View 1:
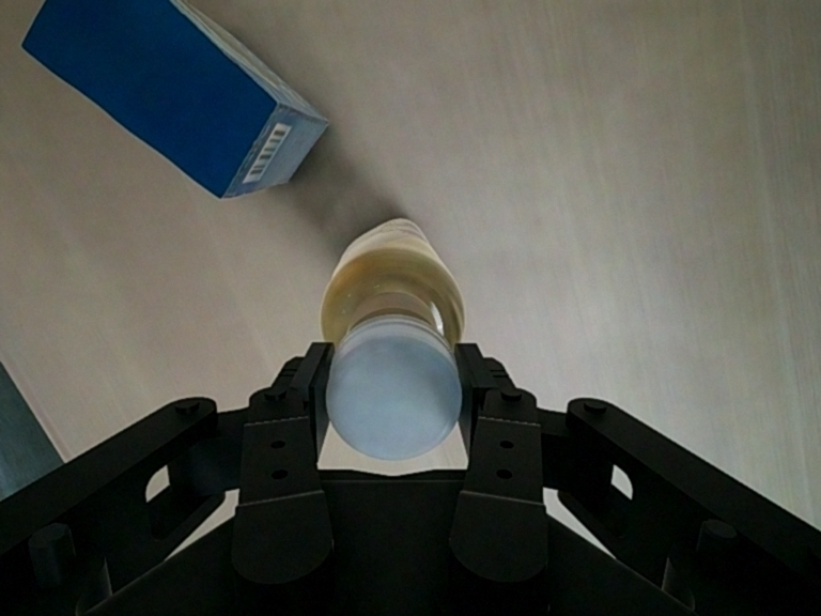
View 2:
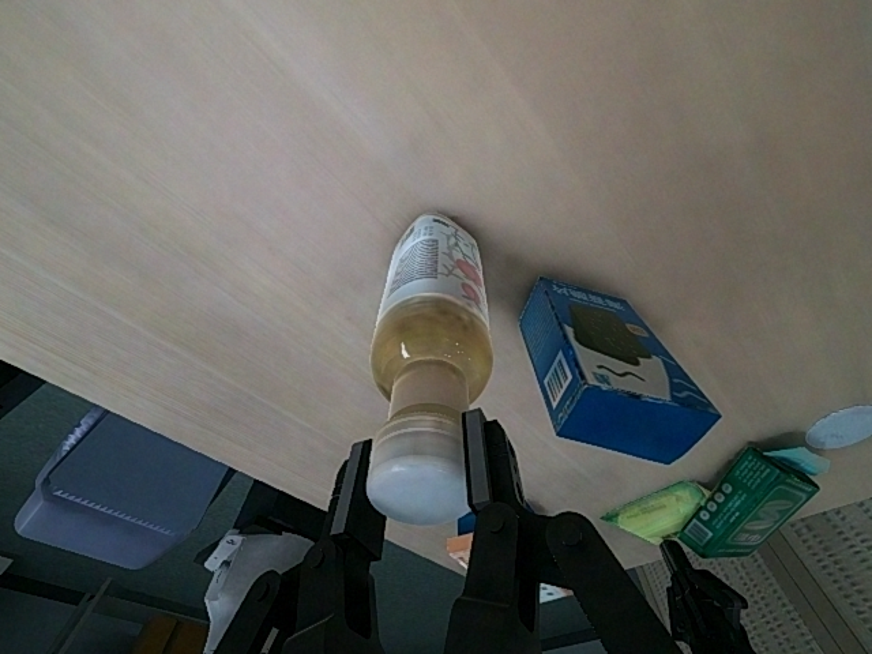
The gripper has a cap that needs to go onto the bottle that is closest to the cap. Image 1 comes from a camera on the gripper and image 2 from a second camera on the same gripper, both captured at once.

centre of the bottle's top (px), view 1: [393, 357]
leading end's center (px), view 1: [394, 374]
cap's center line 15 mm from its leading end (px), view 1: [394, 395]
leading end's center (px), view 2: [425, 448]
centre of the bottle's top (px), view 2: [428, 432]
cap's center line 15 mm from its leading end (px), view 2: [422, 483]
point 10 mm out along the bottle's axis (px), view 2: [428, 452]
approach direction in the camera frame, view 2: [0.01, -0.59, 0.81]
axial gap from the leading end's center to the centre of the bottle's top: 9.2 mm
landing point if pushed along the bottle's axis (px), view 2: [425, 428]
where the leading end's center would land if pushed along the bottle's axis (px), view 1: [394, 363]
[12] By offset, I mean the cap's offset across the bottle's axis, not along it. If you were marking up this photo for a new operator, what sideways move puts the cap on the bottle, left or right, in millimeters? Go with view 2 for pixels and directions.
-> Right, 1.3 mm
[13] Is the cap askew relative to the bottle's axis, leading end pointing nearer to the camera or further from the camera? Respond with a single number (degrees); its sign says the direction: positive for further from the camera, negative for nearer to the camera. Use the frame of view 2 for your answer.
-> 1
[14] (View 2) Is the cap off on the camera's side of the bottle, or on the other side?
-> the camera's side
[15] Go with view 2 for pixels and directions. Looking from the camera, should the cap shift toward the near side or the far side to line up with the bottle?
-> Far side
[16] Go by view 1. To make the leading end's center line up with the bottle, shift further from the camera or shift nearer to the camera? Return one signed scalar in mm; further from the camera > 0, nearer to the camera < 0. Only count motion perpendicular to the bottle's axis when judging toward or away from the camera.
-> -2.3
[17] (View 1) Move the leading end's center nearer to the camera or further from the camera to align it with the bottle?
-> nearer
